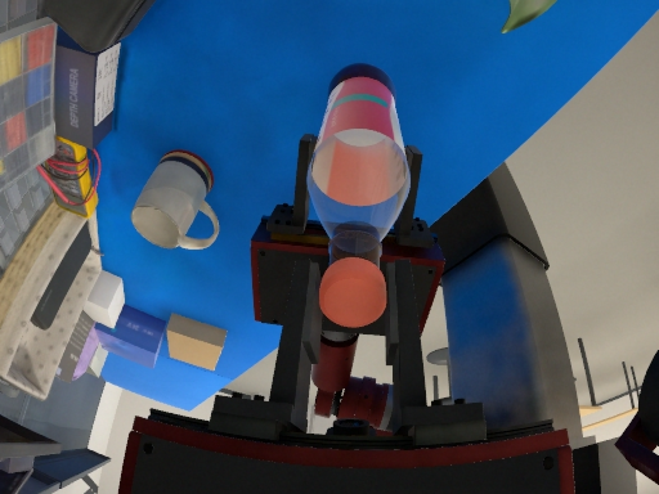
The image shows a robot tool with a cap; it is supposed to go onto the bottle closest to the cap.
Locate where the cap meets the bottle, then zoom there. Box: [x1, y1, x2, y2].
[300, 190, 430, 320]
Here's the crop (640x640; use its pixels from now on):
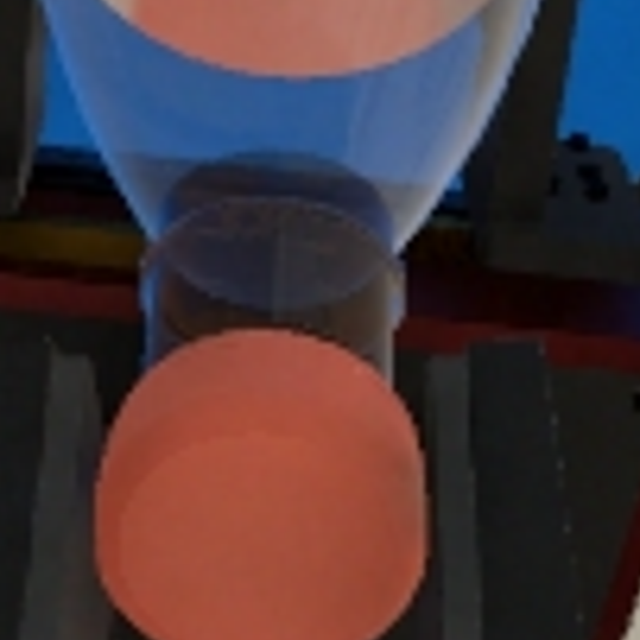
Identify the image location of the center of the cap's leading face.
x=264, y=464
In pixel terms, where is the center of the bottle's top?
x=266, y=397
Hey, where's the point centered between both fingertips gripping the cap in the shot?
x=263, y=439
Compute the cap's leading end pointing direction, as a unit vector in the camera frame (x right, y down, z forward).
[0.10, -0.42, 0.90]
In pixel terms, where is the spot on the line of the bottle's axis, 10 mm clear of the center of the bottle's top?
x=262, y=481
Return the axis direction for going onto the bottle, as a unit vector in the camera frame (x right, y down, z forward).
[0.09, -0.77, 0.63]
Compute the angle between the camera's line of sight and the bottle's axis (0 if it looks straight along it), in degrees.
54 degrees
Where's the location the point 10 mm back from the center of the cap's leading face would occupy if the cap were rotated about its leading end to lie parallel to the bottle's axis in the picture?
x=259, y=555
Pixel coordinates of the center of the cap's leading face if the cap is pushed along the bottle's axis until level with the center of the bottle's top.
x=269, y=372
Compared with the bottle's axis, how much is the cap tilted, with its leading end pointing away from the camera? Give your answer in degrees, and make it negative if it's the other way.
25
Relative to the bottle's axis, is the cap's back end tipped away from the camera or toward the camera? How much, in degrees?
toward, 25 degrees
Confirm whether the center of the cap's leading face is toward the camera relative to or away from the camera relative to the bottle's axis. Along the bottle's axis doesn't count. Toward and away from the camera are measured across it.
toward
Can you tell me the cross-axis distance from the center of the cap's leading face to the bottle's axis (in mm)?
4.3 mm
